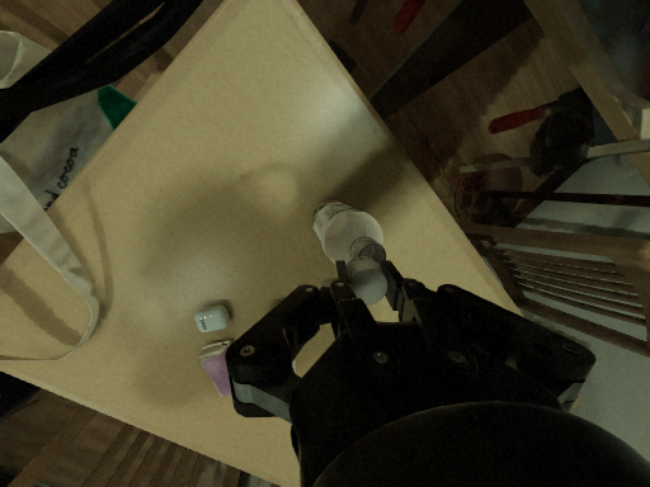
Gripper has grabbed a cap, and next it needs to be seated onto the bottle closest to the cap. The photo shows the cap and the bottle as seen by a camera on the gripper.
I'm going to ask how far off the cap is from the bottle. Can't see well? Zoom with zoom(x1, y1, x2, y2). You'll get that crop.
zoom(290, 190, 420, 320)
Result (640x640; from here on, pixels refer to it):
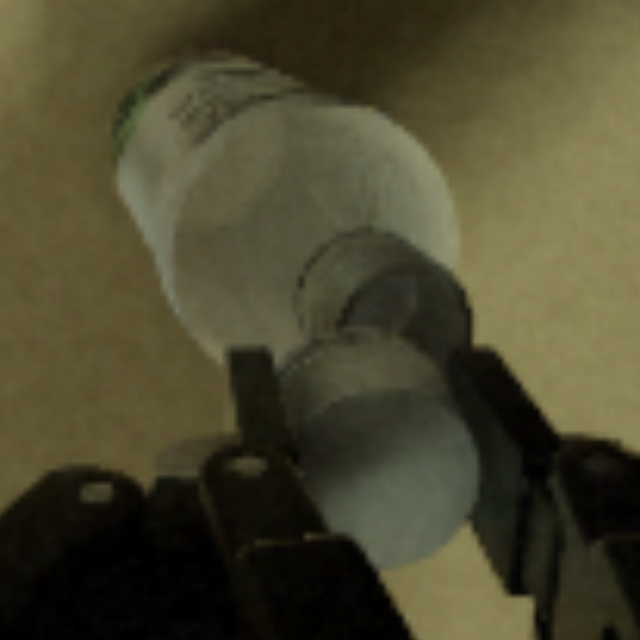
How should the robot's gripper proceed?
Tilt the cap's rear end 8 degrees right, pivoting on its leading end. Move the cap 10.1 mm right and 12.5 mm up in the image. Then slide it straight on.
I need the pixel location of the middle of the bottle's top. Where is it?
[404, 336]
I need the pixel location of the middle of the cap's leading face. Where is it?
[353, 419]
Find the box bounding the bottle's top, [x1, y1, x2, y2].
[334, 265, 474, 404]
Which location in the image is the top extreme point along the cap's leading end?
[357, 326]
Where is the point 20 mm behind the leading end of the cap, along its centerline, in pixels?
[376, 472]
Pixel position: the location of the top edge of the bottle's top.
[409, 264]
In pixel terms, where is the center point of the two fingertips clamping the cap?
[355, 402]
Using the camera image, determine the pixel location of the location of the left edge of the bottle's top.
[333, 340]
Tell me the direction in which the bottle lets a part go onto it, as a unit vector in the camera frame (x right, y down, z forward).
[-0.15, -0.27, 0.95]
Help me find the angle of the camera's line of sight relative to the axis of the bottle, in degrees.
29 degrees
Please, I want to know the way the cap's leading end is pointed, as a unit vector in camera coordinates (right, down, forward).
[-0.01, -0.25, 0.97]
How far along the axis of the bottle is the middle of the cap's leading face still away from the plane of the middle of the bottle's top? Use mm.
4.5 mm
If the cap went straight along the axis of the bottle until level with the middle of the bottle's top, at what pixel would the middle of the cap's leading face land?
[344, 408]
